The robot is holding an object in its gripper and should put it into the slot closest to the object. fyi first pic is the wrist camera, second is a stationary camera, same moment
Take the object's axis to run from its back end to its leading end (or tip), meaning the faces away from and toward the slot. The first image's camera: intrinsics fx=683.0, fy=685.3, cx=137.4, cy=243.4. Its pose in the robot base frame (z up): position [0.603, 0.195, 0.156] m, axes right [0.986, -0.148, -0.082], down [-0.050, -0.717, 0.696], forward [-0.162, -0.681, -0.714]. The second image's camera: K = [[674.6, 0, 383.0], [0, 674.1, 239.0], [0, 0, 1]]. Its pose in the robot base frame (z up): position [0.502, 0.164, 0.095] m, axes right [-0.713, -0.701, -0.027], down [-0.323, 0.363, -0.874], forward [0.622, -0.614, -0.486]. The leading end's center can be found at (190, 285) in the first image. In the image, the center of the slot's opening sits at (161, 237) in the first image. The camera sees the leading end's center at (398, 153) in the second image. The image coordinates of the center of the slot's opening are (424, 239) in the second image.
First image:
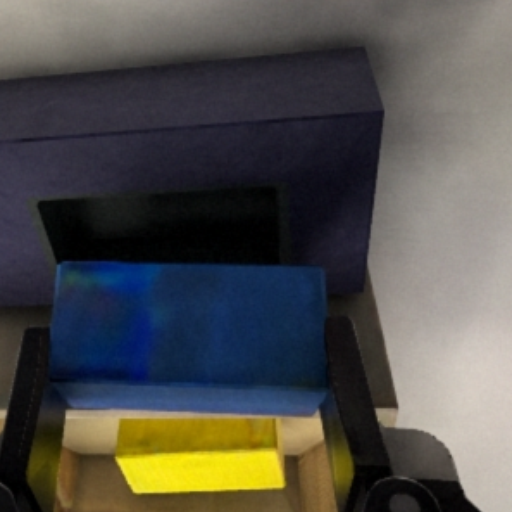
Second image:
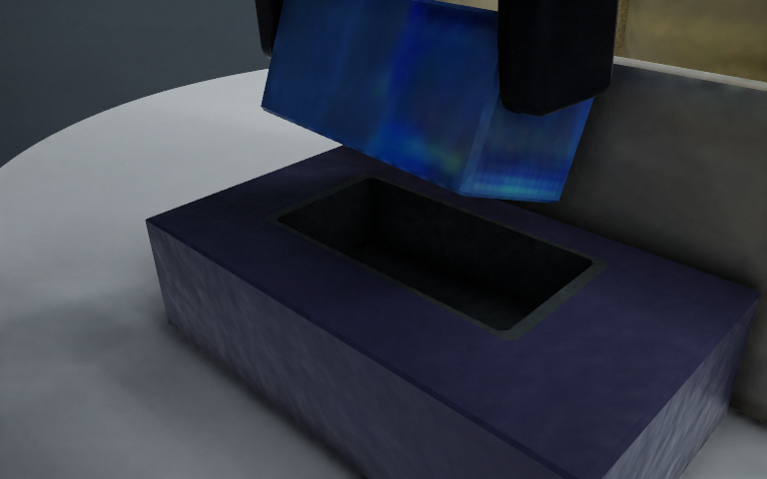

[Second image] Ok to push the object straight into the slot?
No. Tilt the object's back end 16° to the left and 15° toward the viewer, pivoting on its leading end. Roll it 4° anticlockwise, as seen from its back end. Shift the object 5.0 mm to the right and 6.1 mm toward the viewer. Then guide it straight in.

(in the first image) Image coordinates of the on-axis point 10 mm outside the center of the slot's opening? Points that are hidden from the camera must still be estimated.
(159, 265)

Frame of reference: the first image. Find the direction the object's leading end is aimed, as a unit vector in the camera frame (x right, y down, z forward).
[0.06, -0.91, 0.41]

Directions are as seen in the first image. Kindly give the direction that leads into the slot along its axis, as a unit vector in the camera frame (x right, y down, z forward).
[0.08, -0.70, 0.71]

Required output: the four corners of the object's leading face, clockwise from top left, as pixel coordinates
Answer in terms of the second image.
(256, 108), (357, 125), (561, 205), (462, 197)

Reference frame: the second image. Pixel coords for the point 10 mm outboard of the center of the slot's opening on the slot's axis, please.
(424, 193)

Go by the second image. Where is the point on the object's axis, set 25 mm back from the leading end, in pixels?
(433, 25)

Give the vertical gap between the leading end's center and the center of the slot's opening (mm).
16.1 mm

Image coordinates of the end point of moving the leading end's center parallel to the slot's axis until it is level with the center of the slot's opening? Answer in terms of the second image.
(399, 225)

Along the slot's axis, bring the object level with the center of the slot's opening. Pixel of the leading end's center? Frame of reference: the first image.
(192, 239)

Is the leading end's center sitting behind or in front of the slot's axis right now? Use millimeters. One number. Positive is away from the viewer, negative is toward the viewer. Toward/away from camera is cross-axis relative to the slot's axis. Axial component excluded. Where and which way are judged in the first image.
-0.1

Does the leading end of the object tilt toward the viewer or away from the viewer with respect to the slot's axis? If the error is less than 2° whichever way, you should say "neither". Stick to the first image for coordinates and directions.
toward

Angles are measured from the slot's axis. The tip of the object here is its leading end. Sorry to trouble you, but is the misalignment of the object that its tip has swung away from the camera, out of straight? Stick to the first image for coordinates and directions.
No
